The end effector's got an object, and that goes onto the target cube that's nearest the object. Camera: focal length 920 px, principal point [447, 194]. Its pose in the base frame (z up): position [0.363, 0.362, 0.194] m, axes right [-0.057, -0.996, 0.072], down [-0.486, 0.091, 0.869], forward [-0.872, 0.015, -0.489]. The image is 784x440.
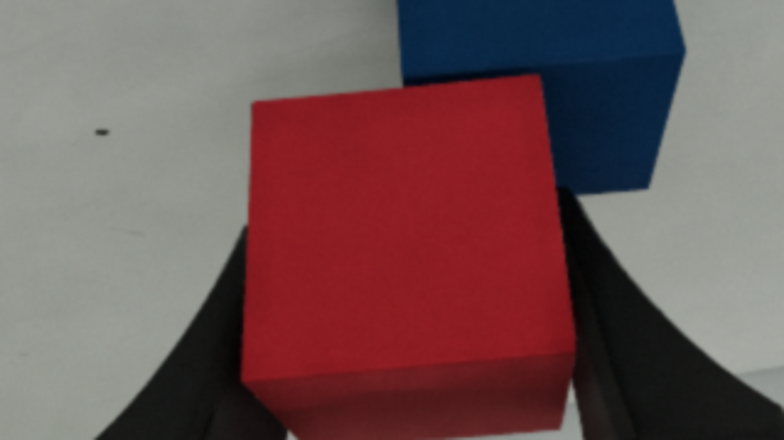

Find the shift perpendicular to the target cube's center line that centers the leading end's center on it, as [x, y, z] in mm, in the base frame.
[-1.7, -25.9, 0.0]

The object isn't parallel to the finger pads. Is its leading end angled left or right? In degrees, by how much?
right, 1 degree

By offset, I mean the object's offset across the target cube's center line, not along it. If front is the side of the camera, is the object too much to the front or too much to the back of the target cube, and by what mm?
Too much to the front, 2.2 mm.

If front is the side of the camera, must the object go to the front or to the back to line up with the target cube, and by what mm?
To the back, 2.2 mm.

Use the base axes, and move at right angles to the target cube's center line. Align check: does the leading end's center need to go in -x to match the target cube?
yes

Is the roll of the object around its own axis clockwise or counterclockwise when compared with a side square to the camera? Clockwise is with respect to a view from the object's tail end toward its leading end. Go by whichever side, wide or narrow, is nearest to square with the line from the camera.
counterclockwise

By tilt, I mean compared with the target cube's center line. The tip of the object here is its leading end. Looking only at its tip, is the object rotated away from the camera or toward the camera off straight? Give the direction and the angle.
Toward the camera, 2°

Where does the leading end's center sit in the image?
[408, 156]

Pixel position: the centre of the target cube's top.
[539, 141]

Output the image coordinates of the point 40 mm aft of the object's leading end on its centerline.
[420, 354]

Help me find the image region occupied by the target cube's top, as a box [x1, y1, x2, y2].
[399, 50, 689, 213]

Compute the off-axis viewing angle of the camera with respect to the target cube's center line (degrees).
58 degrees

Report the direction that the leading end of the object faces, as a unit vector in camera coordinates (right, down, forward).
[-0.07, -0.89, 0.46]

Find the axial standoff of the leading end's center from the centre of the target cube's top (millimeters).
1.7 mm

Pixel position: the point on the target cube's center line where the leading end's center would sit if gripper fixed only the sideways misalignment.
[540, 149]

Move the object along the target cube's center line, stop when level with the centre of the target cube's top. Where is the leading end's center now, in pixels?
[408, 149]

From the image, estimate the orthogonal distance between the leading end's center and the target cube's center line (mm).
26.0 mm
